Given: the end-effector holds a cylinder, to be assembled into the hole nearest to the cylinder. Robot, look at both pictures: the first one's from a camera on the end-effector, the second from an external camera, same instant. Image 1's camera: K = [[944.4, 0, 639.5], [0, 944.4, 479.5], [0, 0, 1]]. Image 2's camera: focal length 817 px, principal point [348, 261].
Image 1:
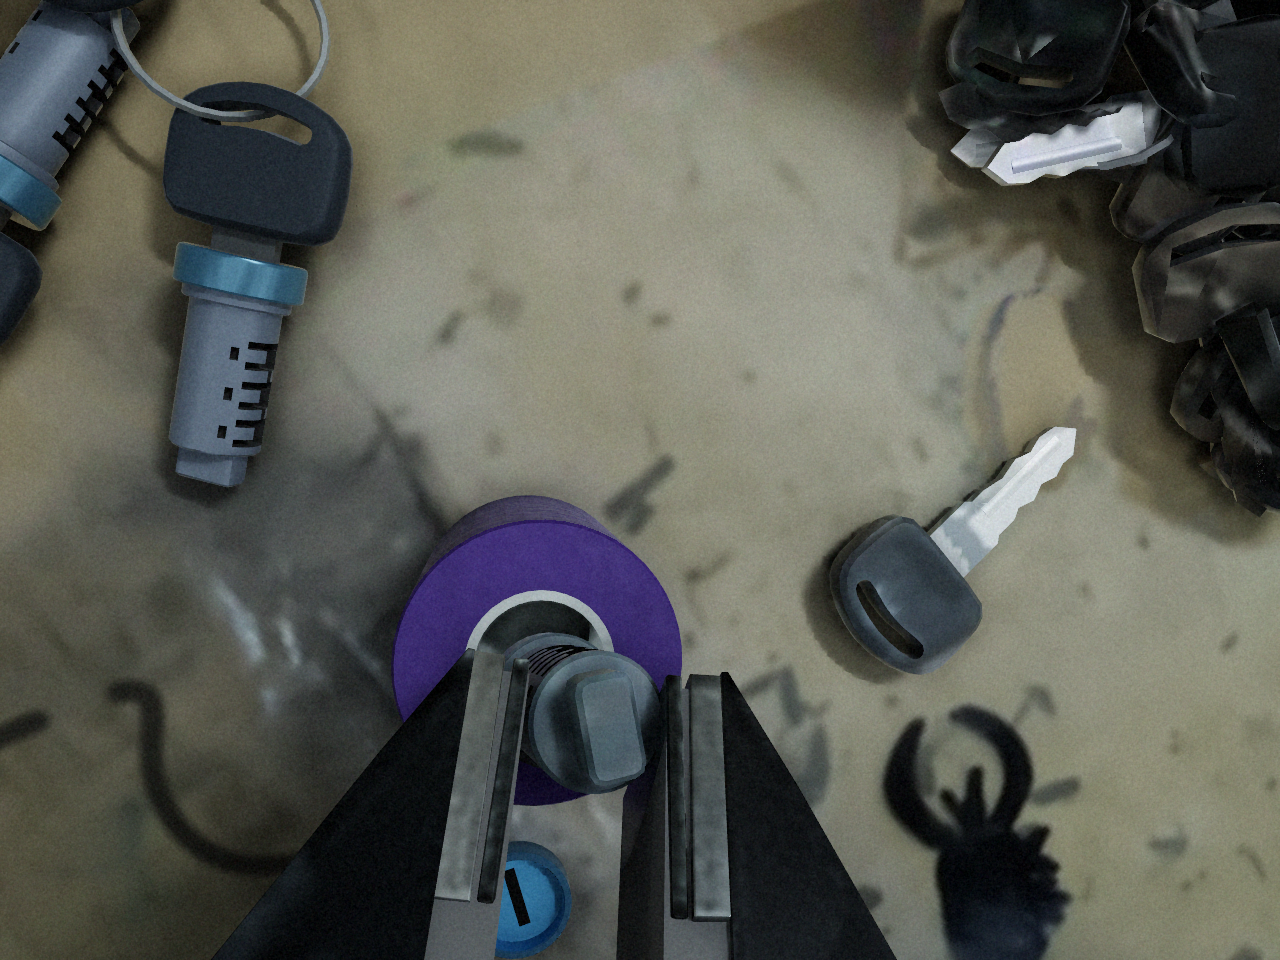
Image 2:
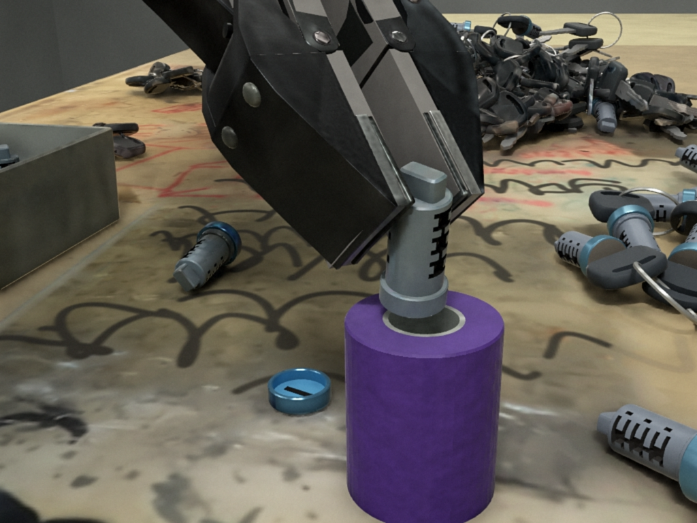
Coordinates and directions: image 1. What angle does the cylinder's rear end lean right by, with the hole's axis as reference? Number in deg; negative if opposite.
+9
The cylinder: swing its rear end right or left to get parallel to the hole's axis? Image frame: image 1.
left
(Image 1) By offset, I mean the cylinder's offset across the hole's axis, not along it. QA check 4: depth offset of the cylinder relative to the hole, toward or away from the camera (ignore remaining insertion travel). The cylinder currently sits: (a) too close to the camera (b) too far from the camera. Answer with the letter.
b
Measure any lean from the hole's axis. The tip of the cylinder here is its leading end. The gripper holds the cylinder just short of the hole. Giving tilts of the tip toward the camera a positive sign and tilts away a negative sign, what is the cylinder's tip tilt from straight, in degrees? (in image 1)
-9°
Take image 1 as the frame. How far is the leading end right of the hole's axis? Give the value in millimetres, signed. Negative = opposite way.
+0.2
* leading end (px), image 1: [548, 696]
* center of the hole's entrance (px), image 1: [540, 665]
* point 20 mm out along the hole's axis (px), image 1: [550, 715]
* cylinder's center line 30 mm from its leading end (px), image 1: [609, 727]
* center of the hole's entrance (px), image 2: [423, 318]
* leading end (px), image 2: [412, 298]
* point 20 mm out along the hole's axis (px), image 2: [425, 230]
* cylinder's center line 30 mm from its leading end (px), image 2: [423, 175]
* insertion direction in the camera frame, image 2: [0.01, 0.93, 0.36]
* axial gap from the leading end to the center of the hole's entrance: 4.0 mm
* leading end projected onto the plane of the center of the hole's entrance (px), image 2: [412, 315]
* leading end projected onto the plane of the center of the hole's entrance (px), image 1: [546, 687]
